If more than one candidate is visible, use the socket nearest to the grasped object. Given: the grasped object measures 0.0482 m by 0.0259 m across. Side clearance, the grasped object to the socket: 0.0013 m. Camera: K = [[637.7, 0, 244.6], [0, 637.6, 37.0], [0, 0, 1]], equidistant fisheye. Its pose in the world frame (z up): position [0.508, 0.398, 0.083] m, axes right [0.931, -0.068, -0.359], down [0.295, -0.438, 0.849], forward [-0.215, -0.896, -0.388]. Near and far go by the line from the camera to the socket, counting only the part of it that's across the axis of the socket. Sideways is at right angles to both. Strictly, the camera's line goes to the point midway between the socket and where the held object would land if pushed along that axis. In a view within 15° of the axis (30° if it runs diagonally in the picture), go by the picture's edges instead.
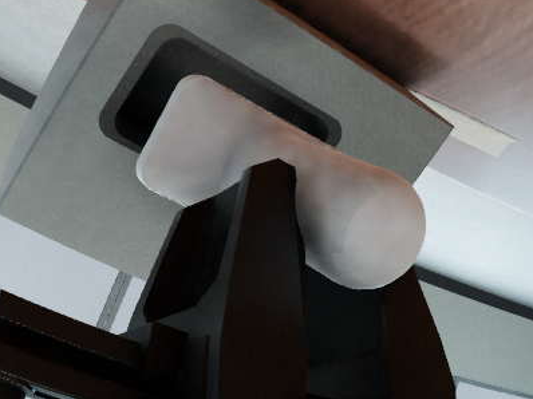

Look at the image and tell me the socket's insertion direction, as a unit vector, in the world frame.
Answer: [-0.49, -0.71, -0.51]
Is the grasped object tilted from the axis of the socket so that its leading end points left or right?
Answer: Left
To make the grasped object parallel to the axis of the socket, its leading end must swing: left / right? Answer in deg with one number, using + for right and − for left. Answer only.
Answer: 15.4
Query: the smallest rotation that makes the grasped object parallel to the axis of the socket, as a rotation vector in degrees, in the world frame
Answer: [14, -11, 1]
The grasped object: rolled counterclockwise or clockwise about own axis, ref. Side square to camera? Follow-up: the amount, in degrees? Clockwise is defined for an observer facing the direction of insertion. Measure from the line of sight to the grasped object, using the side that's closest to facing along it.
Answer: Counterclockwise, 0.7 degrees
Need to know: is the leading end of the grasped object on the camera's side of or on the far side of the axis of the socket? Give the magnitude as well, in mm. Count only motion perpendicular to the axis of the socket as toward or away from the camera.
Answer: Far side, 1.8 mm
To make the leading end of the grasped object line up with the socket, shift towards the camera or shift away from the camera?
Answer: Towards
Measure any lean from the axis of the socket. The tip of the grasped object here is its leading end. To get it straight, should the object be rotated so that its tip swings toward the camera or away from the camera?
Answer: Toward the camera
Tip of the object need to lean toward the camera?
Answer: Yes
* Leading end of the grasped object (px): (248,168)
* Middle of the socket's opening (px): (225,129)
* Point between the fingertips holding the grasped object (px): (298,200)
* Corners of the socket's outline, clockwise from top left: (170,29), (335,127), (273,213), (106,128)
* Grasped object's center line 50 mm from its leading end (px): (380,235)
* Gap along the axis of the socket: 19.1 mm
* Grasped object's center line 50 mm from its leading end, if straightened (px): (322,311)
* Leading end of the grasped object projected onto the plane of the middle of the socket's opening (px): (230,134)
